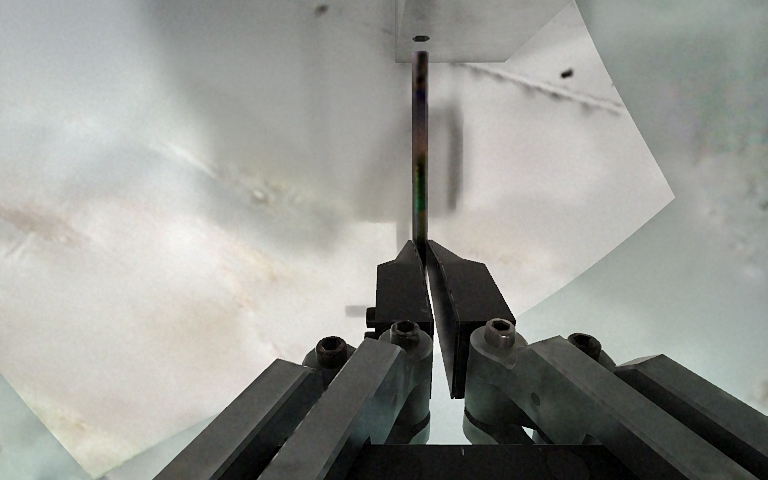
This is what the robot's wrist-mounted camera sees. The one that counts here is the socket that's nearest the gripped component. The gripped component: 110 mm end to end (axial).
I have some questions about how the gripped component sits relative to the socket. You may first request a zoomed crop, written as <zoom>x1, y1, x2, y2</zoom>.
<zoom>340, 10, 480, 150</zoom>
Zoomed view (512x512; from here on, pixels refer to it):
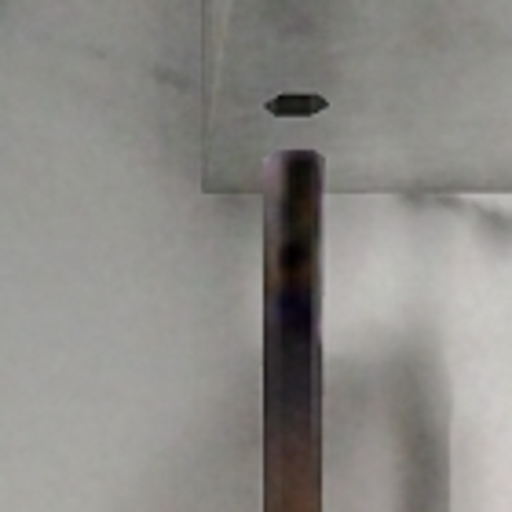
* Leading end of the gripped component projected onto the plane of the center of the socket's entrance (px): (293, 92)
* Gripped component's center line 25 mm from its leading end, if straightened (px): (291, 453)
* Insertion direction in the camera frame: [-0.01, -0.99, -0.16]
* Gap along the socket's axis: 0.5 cm

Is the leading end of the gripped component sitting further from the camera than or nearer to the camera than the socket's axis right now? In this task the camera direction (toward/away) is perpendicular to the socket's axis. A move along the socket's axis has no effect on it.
Nearer

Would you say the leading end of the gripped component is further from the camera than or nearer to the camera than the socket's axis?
Nearer
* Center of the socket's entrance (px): (296, 105)
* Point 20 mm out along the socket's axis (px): (295, 341)
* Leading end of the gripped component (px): (293, 157)
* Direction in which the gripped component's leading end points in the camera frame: [-0.02, -0.98, -0.19]
